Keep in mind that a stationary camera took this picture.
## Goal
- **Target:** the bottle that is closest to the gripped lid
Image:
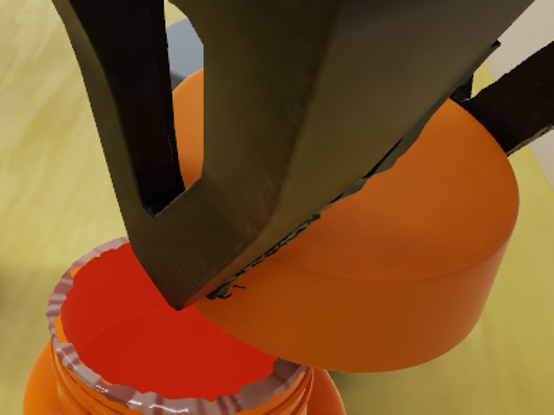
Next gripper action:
Swing the gripped lid's top 6.3° left and 8.6° away from the camera, pivoting on its bottom. Shift the gripped lid 19.8 mm left and 11.5 mm towards the camera. Then slide it straight on.
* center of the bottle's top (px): (176, 307)
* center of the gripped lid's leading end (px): (308, 232)
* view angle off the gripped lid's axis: 46.5°
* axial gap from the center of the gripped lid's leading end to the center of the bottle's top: 7.6 mm
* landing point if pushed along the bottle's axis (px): (306, 271)
